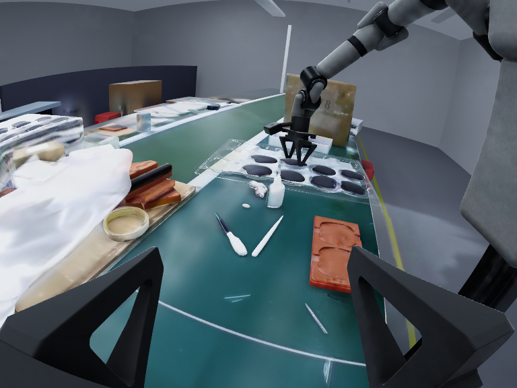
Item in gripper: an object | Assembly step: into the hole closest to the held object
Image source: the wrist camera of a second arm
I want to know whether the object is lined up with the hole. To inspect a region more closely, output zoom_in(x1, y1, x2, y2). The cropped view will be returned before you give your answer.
zoom_in(230, 120, 330, 220)
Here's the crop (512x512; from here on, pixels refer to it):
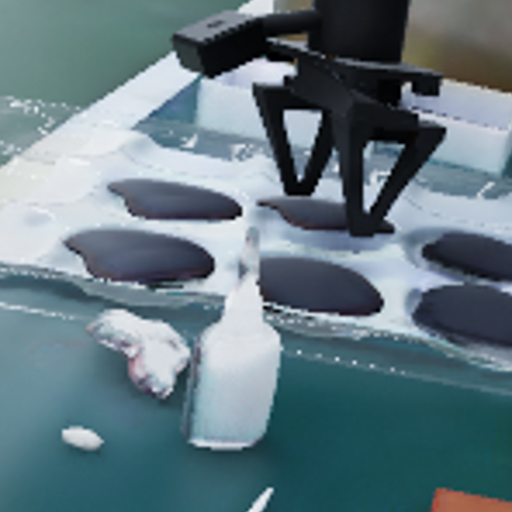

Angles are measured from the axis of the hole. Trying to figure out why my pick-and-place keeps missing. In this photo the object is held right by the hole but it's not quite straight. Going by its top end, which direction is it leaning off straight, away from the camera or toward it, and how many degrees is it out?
Away from the camera, 8°

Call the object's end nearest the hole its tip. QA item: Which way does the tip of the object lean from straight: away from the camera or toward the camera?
The tip leans 8° toward the camera.

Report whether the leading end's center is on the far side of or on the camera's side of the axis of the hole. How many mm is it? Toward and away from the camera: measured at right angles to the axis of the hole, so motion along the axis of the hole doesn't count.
Unclear from this view: somewhere between 21 mm to the camera's side and 6 mm to the far side. I'd look again from closer, or from another side.

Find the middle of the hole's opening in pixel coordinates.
(326,223)

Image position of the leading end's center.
(324,218)

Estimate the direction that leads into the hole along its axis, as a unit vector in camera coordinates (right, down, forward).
[-0.11, 0.88, 0.46]

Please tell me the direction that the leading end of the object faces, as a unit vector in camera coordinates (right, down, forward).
[-0.13, 0.93, 0.34]

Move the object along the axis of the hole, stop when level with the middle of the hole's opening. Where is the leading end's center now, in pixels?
(322,229)

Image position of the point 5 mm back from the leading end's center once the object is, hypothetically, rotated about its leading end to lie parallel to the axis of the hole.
(326,210)
